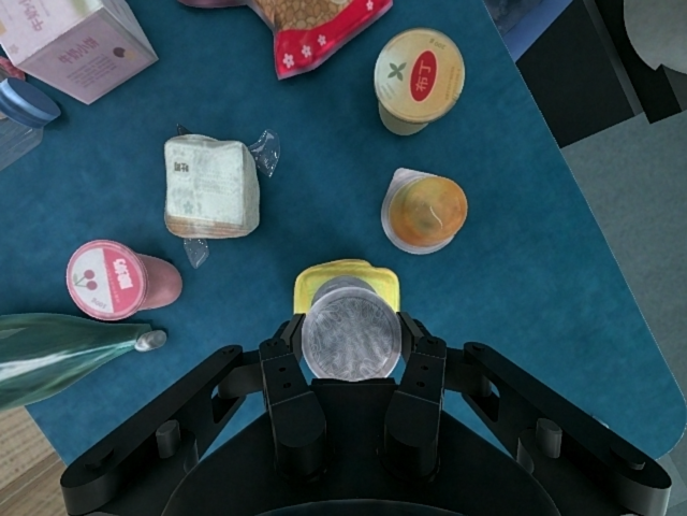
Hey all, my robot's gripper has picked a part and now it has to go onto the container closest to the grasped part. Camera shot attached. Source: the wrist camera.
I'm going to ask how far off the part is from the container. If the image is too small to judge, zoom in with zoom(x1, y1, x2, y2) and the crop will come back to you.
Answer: zoom(240, 210, 430, 400)
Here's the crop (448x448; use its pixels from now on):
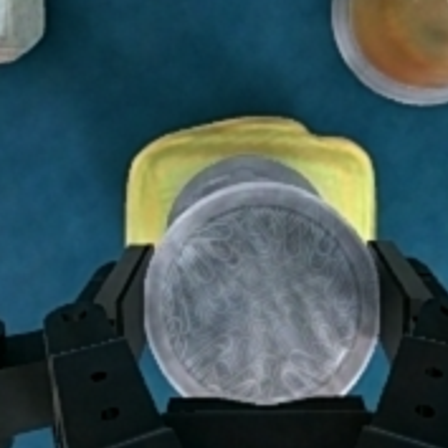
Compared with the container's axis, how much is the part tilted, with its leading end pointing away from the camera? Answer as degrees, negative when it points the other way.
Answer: +8
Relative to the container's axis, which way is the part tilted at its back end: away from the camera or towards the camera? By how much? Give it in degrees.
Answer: 8° towards
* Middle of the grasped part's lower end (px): (261, 294)
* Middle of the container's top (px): (248, 247)
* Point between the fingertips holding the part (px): (260, 276)
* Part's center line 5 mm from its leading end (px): (261, 299)
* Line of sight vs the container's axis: 19°
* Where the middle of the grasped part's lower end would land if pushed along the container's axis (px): (259, 246)
